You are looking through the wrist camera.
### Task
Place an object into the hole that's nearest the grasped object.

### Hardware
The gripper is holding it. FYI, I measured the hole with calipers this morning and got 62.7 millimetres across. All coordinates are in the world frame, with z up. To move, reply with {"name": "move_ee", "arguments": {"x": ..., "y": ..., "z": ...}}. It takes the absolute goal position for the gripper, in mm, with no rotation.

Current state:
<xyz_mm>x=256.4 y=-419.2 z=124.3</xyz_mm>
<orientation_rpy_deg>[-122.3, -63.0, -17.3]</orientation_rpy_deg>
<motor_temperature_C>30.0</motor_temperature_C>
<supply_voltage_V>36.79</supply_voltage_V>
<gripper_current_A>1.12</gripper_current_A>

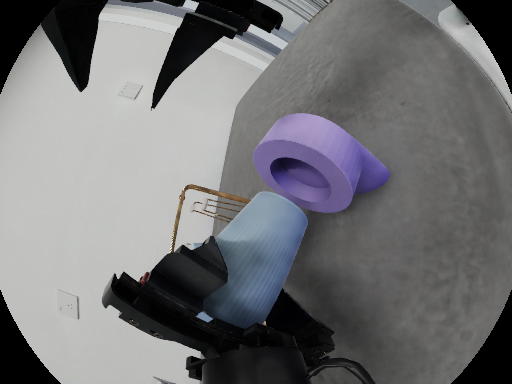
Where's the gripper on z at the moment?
124.3

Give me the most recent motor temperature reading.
30.0 C

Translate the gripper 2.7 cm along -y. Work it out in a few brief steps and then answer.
Now at x=256.4 y=-419.2 z=124.3
Move by x=0.0 y=-27.0 z=0.0
x: 256.4 + 0.0 = 256.4
y: -419.2 - 27.0 = -446.2
z: 124.3 + 0.0 = 124.3
Answer: {"name": "move_ee", "arguments": {"x": 256.4, "y": -446.2, "z": 124.3}}
